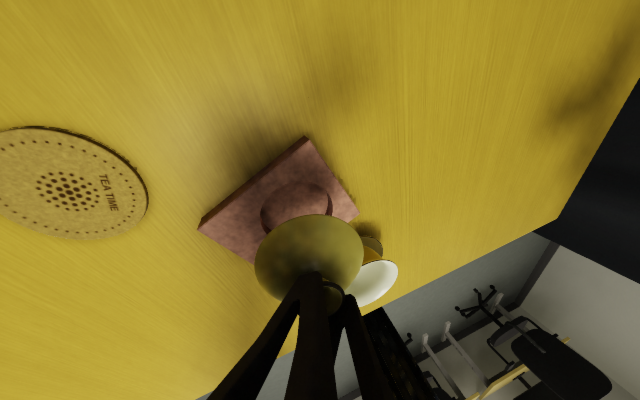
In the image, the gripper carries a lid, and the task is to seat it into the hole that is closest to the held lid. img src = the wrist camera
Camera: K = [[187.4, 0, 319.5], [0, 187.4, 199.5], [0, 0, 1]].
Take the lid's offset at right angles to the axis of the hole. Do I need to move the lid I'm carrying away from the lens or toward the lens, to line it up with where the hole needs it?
I need to move it away from the lens.
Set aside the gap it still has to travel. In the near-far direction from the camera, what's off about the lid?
It's too near the camera.
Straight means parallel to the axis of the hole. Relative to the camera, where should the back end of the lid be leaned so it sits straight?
Away from the camera
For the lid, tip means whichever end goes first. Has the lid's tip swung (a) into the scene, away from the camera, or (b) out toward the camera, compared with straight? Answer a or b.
a
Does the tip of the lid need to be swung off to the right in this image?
No.
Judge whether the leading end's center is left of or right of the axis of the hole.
Left
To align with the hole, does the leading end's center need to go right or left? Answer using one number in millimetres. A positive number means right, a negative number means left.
3
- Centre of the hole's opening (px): (298, 215)
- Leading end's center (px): (311, 262)
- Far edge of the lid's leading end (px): (324, 298)
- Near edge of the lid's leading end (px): (295, 216)
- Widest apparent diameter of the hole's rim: 75 px
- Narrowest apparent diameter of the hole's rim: 61 px
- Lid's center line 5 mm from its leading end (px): (312, 267)
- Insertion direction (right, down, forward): [-0.30, -0.46, 0.83]
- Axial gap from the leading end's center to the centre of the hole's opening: 77 mm
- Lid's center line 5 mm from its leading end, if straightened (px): (313, 267)
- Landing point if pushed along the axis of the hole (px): (292, 207)
